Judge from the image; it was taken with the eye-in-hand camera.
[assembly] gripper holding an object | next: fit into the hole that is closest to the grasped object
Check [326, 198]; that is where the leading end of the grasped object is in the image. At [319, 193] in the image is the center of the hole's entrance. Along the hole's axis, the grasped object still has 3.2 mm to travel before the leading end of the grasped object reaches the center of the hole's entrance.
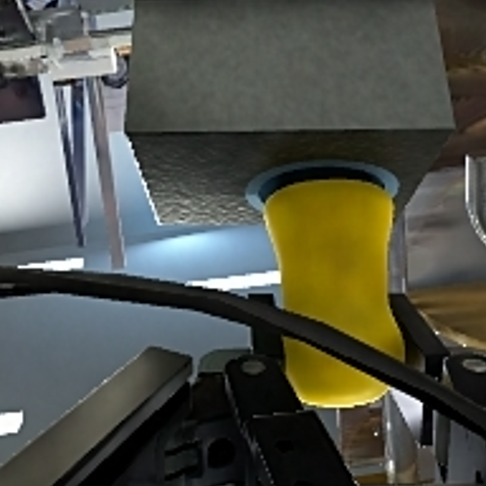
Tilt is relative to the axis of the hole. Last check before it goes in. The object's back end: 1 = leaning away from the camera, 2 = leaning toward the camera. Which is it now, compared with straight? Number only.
1

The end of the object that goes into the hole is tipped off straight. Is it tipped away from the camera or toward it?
toward

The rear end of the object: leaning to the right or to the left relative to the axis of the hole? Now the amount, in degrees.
0°

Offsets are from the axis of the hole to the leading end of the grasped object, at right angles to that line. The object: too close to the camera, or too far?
Too close

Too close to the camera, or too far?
Too close.
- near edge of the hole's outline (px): [317, 166]
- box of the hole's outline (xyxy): [258, 166, 384, 215]
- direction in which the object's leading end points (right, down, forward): [0.00, -0.94, 0.35]
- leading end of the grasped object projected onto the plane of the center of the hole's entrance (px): [325, 187]
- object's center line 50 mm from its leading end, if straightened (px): [339, 397]
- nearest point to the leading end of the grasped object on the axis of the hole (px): [320, 204]
